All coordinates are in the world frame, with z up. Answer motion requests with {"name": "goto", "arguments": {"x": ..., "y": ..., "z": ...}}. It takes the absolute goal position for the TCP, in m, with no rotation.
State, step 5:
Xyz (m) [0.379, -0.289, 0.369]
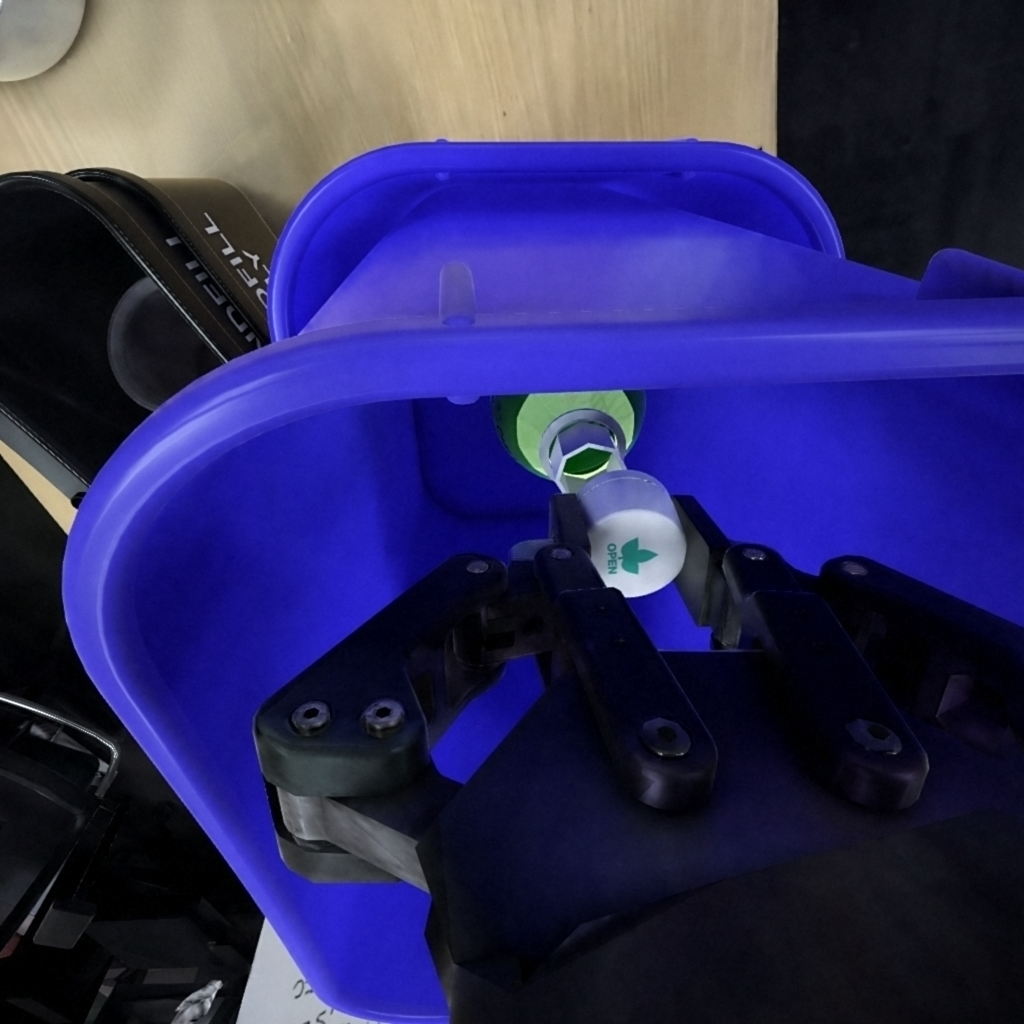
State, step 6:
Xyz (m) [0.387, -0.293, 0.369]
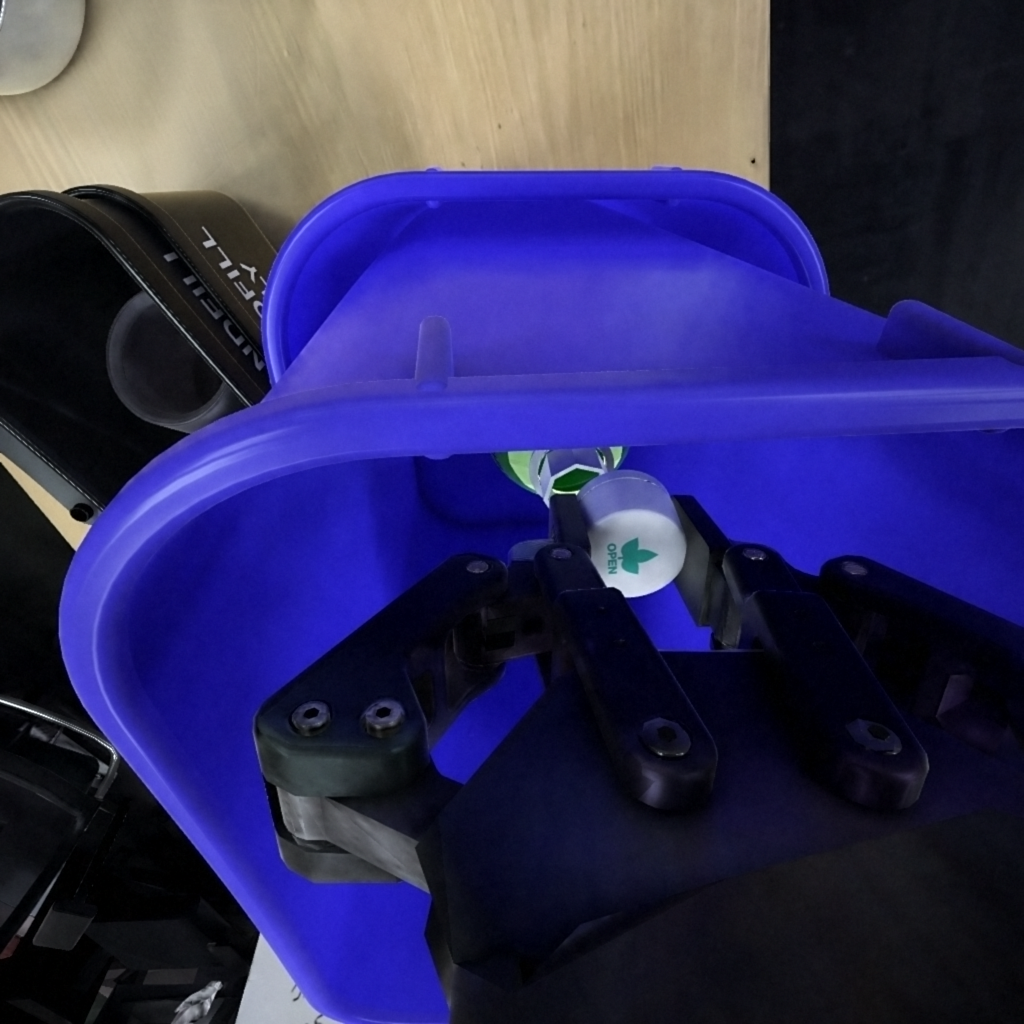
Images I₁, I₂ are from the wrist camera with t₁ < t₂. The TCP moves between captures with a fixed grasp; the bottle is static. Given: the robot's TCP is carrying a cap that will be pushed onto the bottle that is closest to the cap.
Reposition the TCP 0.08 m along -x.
{"name": "goto", "arguments": {"x": 0.307, "y": -0.293, "z": 0.369}}
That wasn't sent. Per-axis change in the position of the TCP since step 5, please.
[0.008, -0.004, 0.000]
